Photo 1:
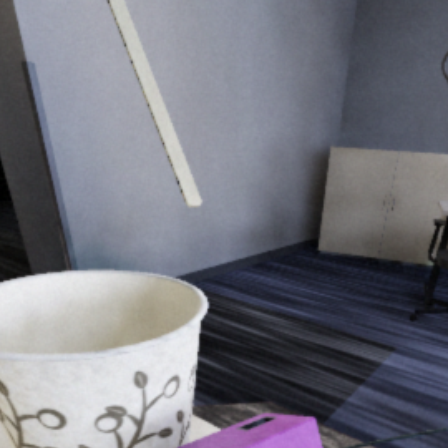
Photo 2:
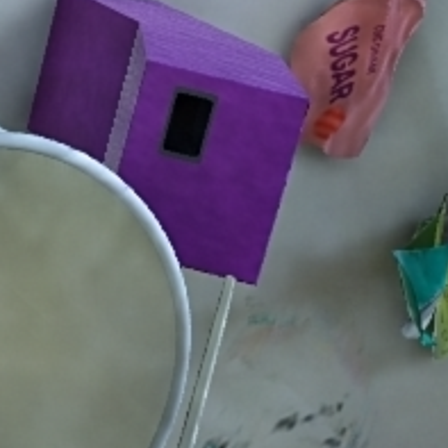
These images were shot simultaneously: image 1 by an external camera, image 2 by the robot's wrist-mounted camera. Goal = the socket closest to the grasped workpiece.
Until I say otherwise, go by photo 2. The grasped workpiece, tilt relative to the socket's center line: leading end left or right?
right
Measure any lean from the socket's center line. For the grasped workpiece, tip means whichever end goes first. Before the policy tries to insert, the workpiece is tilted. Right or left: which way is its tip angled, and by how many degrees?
Right, 10 degrees
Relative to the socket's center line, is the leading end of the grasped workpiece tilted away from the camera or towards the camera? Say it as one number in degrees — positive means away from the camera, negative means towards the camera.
5
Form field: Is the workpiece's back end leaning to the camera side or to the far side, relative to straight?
The back end leans 5° to the camera side.
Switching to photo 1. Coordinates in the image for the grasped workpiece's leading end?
(195, 206)
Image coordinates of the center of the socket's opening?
(256, 423)
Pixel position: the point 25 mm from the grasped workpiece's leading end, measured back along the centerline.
(169, 139)
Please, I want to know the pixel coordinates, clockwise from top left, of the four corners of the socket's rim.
(238, 427), (264, 417), (275, 418), (248, 429)
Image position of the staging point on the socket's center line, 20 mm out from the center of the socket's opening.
(243, 371)
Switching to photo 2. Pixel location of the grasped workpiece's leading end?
(227, 292)
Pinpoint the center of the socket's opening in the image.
(187, 125)
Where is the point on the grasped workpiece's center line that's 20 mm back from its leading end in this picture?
(211, 352)
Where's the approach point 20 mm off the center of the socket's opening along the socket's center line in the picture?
(196, 154)
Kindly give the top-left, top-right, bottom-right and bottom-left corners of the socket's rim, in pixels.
(177, 91), (214, 100), (198, 158), (162, 149)
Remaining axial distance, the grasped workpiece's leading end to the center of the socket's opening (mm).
79.0 mm
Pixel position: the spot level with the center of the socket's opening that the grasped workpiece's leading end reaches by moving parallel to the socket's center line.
(184, 132)
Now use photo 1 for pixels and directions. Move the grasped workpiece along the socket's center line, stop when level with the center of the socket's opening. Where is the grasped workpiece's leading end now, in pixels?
(253, 424)
